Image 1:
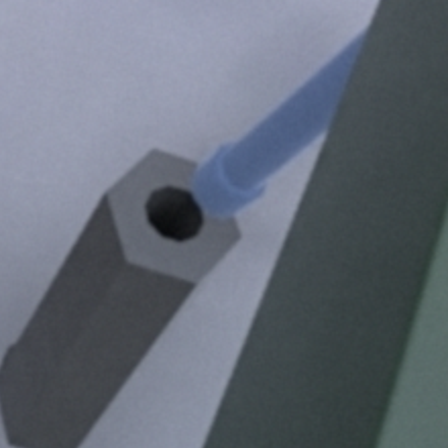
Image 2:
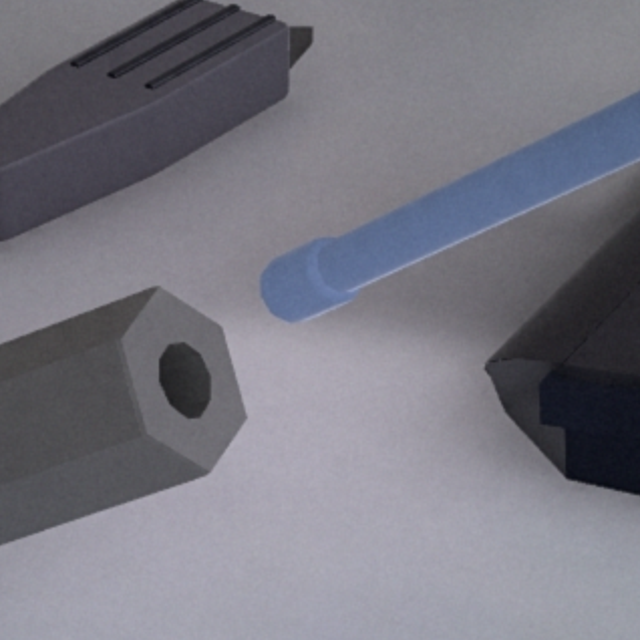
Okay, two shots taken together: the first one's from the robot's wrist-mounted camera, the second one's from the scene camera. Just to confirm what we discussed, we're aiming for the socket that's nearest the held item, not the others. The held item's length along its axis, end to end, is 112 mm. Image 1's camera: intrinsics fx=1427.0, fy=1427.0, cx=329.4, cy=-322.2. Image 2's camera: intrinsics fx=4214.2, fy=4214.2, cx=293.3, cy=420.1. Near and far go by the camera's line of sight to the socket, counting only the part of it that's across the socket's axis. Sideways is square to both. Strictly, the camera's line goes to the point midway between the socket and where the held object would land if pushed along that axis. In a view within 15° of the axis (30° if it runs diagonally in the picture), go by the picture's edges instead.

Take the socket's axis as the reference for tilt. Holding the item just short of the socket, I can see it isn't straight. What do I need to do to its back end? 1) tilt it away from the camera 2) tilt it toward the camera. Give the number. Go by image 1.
1
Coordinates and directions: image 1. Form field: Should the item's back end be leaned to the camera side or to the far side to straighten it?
The back end should be leaned 6° to the far side.
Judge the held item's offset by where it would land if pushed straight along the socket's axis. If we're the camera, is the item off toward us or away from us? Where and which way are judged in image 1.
toward us
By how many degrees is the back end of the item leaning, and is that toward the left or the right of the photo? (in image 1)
7°, toward the right.
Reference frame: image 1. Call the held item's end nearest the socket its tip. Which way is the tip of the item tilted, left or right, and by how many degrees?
Left, 7 degrees
